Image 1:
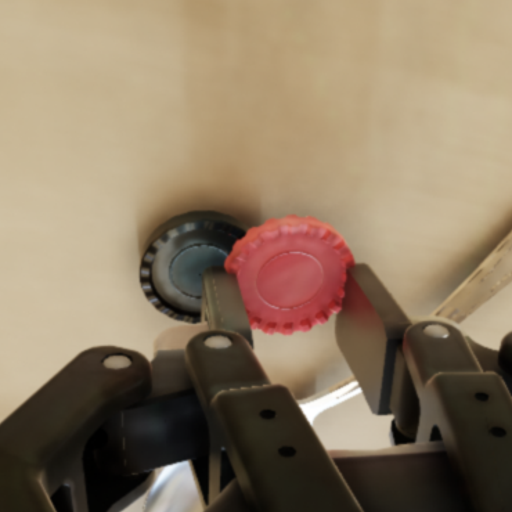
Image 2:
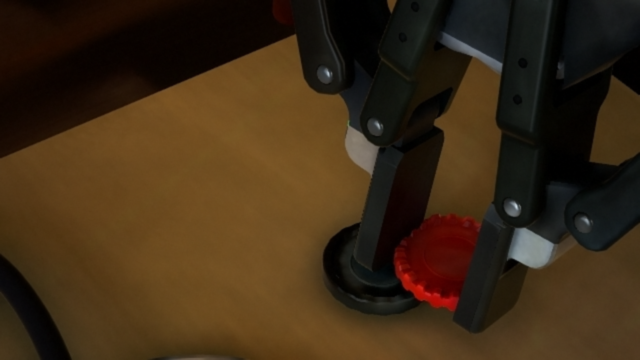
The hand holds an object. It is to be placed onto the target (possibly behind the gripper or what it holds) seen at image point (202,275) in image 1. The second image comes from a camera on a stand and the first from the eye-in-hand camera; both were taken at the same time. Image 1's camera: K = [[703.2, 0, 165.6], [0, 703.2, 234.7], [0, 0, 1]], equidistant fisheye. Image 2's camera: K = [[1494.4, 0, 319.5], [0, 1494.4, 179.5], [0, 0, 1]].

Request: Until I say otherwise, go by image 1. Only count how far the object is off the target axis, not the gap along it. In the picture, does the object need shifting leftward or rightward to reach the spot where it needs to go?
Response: It needs shifting leftward.
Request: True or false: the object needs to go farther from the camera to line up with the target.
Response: True
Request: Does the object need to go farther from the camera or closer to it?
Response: Farther from the camera, by 0.6 mm.
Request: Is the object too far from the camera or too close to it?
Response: Too close to the camera, by 0.6 mm.
